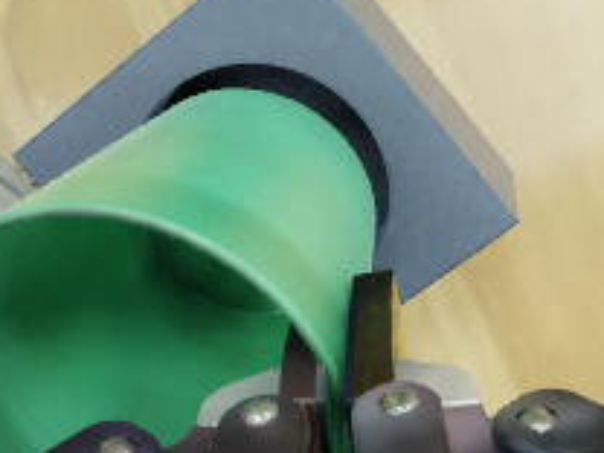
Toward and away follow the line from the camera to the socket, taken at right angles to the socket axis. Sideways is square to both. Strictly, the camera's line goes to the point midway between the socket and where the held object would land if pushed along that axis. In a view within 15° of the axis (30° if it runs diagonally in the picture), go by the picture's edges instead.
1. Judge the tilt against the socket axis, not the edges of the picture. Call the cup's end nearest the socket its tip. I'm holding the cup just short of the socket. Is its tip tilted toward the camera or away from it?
Toward the camera.
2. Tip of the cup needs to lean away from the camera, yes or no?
Yes
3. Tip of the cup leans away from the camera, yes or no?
No
